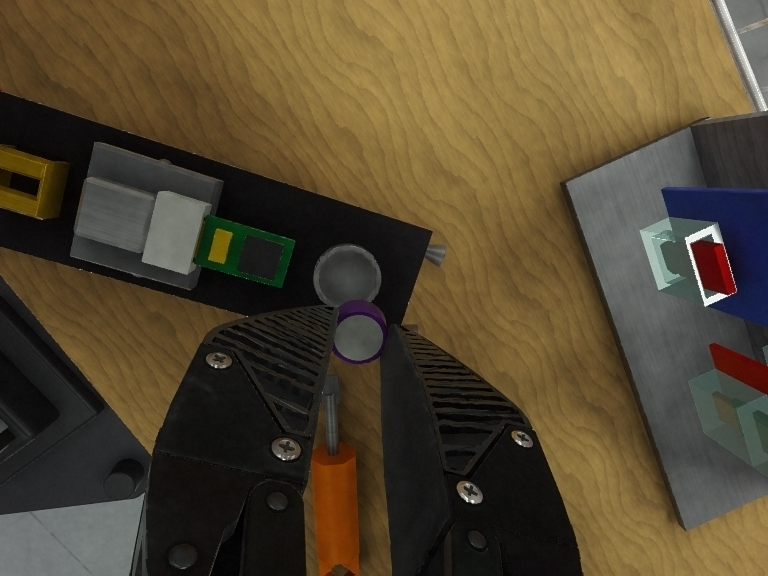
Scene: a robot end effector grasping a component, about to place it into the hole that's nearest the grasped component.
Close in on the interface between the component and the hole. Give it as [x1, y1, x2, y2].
[280, 180, 500, 400]
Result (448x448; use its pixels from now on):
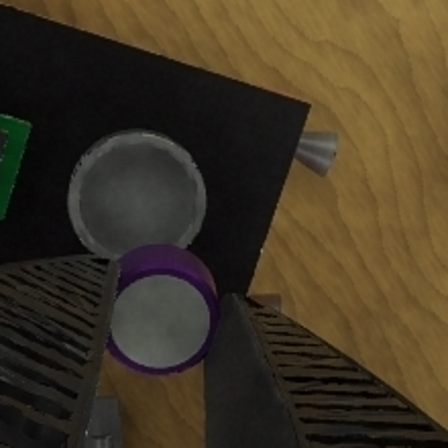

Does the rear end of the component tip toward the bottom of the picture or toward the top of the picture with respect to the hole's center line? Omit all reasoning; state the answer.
down

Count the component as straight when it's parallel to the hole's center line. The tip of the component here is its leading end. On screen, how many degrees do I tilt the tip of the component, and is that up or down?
5°, down

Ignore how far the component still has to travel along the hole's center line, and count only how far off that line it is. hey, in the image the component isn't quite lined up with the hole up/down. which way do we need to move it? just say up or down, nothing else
up

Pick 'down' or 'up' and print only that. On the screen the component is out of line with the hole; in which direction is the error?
down

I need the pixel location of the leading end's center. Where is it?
(158, 297)

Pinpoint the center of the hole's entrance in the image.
(137, 202)

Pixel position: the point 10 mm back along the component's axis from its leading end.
(160, 322)

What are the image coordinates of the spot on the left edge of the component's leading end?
(100, 298)

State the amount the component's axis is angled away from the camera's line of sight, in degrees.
21

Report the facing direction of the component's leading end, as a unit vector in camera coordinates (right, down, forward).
[-0.08, -0.29, 0.95]

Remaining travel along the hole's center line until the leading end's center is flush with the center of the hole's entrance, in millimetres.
Hard to tell when looking along the axis: about 8 to 27 mm. A side view would settle it.

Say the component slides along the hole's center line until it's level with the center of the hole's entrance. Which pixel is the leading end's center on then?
(154, 273)
